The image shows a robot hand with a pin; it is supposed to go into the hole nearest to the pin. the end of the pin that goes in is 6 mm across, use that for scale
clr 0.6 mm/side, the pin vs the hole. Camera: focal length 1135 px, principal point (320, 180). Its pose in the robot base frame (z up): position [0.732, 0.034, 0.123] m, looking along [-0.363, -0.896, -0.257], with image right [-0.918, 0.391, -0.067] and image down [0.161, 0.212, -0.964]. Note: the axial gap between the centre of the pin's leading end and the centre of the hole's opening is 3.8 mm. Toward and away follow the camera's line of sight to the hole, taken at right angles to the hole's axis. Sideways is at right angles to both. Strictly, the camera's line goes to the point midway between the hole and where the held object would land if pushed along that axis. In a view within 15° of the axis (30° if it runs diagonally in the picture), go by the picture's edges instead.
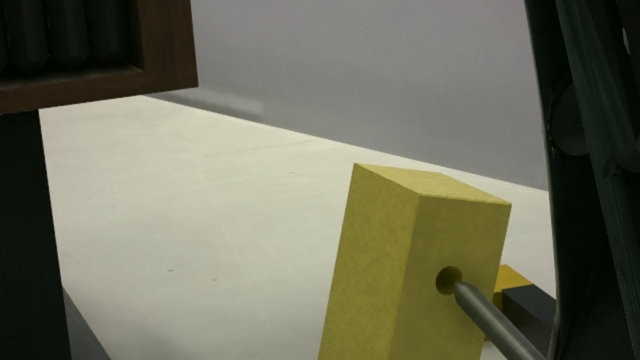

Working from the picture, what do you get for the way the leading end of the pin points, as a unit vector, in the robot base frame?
[-0.07, -0.98, 0.18]
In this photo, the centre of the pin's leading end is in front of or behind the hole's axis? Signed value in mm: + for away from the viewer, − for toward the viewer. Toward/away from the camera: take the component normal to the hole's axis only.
0
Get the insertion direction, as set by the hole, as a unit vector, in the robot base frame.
[0.00, -1.00, 0.00]
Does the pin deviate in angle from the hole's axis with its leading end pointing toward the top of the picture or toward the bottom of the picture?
Up
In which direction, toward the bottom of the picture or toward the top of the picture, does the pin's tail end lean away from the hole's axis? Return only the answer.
Down
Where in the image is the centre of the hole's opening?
(449, 280)
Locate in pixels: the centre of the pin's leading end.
(458, 285)
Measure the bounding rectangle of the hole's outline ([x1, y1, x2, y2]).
[435, 265, 462, 295]
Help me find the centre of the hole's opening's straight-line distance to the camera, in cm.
27.0 cm
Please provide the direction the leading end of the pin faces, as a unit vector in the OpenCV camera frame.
[-0.33, -0.39, 0.86]
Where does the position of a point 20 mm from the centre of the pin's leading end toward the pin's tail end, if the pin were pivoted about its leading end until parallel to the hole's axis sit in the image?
(504, 313)
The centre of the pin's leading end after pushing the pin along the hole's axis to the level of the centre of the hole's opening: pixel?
(449, 281)
